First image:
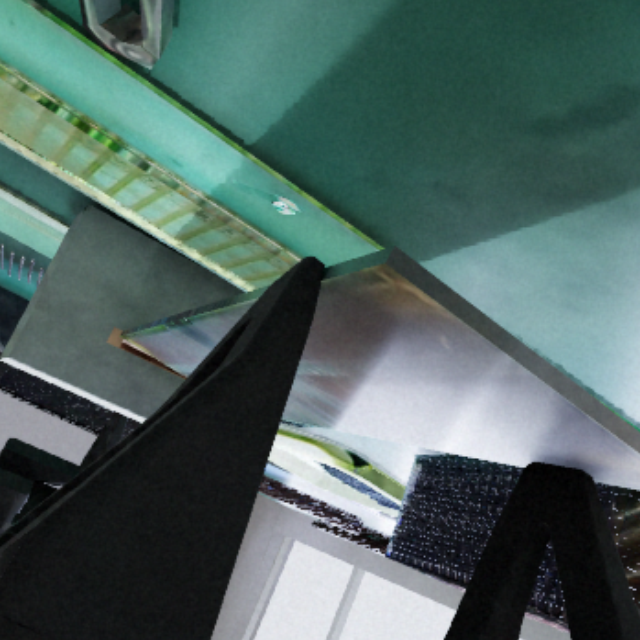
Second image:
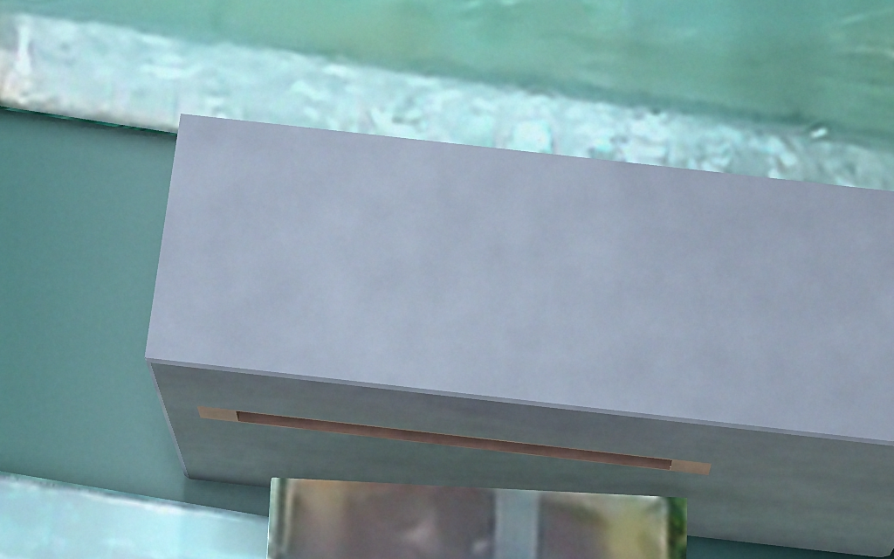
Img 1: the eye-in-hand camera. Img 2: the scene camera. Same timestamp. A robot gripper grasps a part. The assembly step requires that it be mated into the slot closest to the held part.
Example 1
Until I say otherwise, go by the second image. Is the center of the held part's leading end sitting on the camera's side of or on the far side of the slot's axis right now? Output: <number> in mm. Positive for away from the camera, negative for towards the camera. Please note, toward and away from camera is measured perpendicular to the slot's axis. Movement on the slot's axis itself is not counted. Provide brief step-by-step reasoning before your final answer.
The second image: leading end at (479, 486), slot at (453, 440)
The first image: leading end at (183, 372), slot at (189, 373)
Let g be the gap along the axis, d the offset away from the second image's camera, and s the offset to the right in the second image
s ≈ 5.3 mm
In the second image it looks 7.0 mm out along the axis: 0.97 g + 0.24 d = 7.0
In the first image it looks -0.3 mm across the axis (down is positive): -0.89 d - 0.46 s = -0.3
Solving: g = 7.8 mm, d = -2.4 mm
Final answer: -2.4
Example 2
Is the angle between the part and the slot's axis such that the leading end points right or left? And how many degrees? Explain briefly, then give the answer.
Leading end at (479, 486)
10 mm back along its center line: (477, 544)
If it were straight, that would be at (473, 544)
The difference has a component of 4.7 px right
At about 6.03 px/mm, that's 4.7 / 6.03 = 0.8 mm
Its back end leans asin(0.8 / 10) = 5° that way, so its leading end points left
Final answer: Left, 5°
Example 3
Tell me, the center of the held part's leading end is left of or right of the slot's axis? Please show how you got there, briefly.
Leading end at (479, 486), slot at (453, 440)
Gap along the axis ≈ 7.9 mm
Pushed straight in, it lands at (485, 440)
Its miss has a component of 31.6 px right
Scale that way ≈ 5.97 px/mm
Offset = 31.6 / 5.97 = 5.3 mm
Final answer: Right
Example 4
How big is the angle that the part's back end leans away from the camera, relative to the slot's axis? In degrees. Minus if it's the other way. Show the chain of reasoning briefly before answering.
Leading end at (479, 486)
10 mm back along its center line: (477, 544)
If it were straight, that would be at (473, 544)
The difference has a component of 0.7 px towards the camera
At about 1.3 px/mm, that's 0.7 / 1.3 = 0.5 mm
Its back end leans asin(0.5 / 10) = 3° that way, so its leading end points away from the camera
Final answer: -3
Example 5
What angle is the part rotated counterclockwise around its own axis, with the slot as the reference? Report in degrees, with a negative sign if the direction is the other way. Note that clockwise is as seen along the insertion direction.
-7
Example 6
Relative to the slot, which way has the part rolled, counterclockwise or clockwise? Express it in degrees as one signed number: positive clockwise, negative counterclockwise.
7
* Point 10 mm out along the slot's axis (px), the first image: (196, 372)
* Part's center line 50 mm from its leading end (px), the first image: (209, 373)
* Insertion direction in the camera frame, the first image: [-0.47, 0.06, 0.88]
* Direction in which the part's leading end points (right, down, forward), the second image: [0.04, -0.94, 0.34]
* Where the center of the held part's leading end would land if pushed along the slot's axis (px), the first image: (178, 372)
